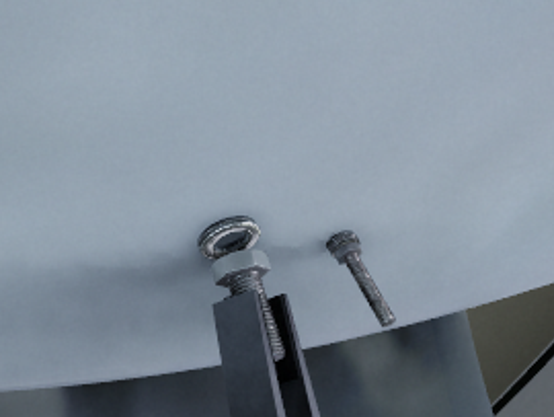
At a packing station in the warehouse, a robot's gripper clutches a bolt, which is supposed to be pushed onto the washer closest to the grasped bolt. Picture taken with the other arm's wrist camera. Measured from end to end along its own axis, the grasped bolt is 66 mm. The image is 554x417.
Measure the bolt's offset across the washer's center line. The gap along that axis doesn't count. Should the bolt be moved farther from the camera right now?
No
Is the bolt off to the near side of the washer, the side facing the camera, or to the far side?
far
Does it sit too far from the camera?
Yes.
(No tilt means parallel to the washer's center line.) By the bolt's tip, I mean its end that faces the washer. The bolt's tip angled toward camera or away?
toward
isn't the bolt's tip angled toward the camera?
yes
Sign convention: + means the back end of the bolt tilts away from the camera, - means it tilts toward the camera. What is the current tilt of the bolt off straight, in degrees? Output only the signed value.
+9
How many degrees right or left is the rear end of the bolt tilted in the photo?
7° left.
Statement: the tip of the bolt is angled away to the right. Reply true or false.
true
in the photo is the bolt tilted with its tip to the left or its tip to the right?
right
